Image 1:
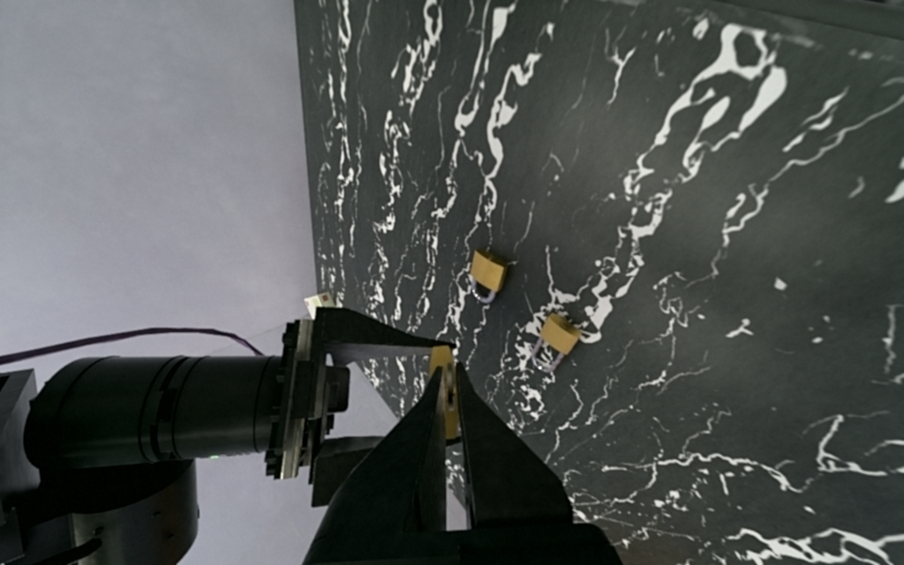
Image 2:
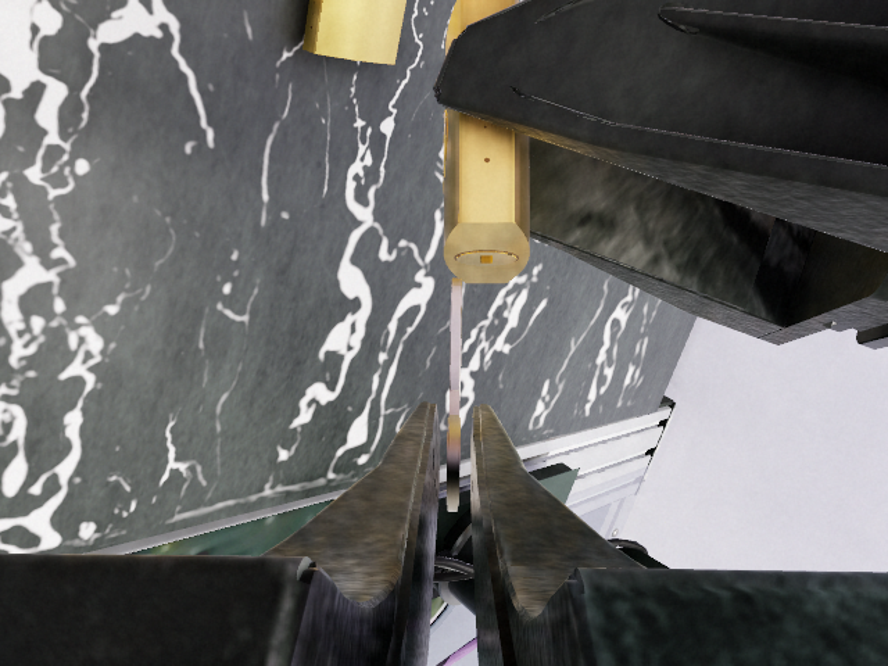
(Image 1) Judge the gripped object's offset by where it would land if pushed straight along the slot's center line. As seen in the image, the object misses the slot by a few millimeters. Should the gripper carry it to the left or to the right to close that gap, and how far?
To the left, 5.4 mm
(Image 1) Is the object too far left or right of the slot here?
right
